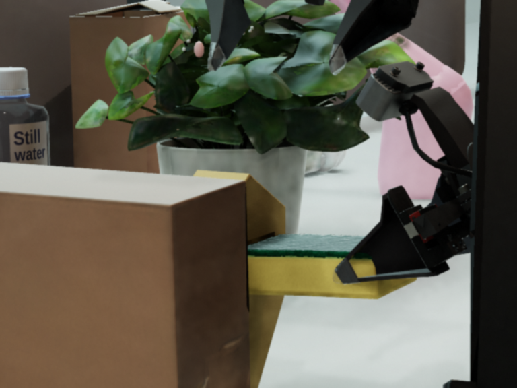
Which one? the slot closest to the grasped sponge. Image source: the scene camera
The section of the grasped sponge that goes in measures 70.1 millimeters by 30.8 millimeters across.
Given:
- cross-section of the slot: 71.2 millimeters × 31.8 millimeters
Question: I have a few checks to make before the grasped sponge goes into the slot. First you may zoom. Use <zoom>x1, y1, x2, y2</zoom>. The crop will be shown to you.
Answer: <zoom>150, 138, 400, 388</zoom>
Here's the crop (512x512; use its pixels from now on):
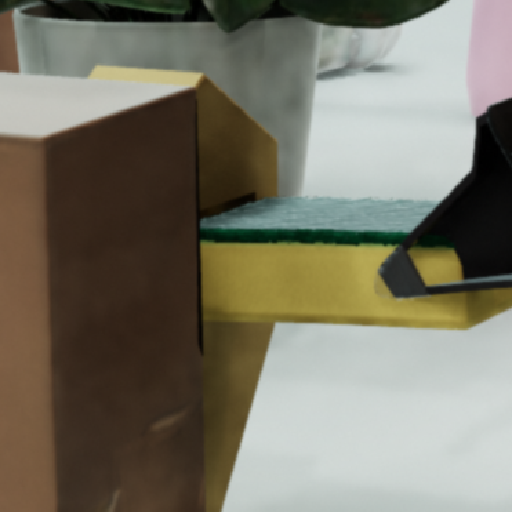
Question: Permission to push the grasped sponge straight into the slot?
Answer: Not yet. Swing the grasped sponge's rear end 4° down in the image, pivoting on its leading end. Move the grasped sponge 1 mm down in the image and 4 mm towards the camera. Then push it straight in.
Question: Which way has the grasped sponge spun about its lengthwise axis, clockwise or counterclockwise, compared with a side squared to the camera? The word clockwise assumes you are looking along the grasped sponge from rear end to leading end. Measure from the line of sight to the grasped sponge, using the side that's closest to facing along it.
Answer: Counterclockwise
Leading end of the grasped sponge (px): x=221, y=254
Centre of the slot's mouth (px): x=206, y=255
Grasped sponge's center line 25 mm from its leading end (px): x=289, y=256
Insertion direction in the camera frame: [-0.88, -0.07, 0.47]
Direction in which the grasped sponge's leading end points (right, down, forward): [-0.89, 0.00, 0.46]
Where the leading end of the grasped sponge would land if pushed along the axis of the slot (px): x=212, y=253
